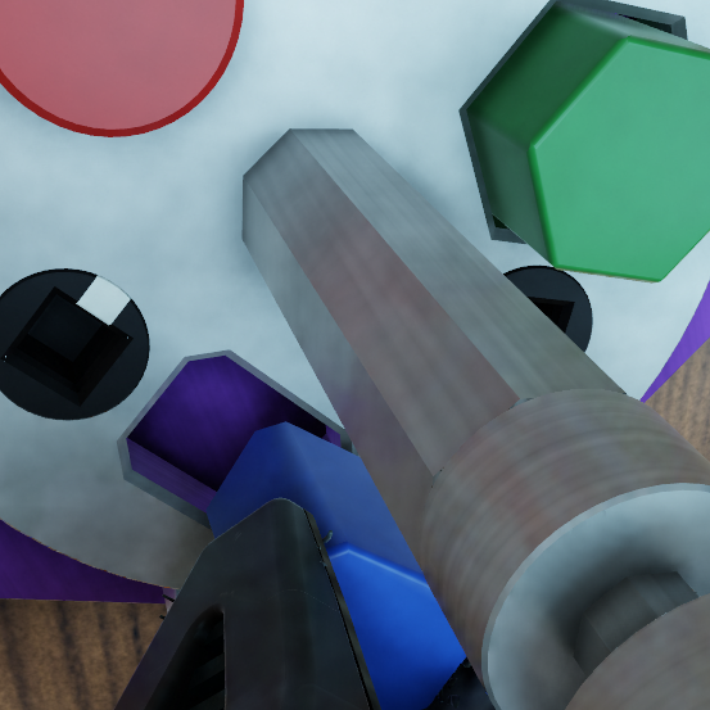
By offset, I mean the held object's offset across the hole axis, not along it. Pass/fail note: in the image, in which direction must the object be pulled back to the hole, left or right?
Left
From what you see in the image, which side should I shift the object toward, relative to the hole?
The left
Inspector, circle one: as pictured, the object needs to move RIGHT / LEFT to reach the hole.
Left
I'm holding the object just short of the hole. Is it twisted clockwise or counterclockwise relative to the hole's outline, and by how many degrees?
Counterclockwise, 8 degrees.
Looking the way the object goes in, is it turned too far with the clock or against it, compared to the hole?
Against it
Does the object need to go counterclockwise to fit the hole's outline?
No
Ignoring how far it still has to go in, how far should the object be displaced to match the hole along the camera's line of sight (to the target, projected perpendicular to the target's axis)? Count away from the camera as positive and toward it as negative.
-9.2 mm
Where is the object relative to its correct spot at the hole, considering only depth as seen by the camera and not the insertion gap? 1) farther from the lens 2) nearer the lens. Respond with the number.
1
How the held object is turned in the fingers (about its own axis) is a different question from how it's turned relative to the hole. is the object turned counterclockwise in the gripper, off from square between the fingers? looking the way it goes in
yes
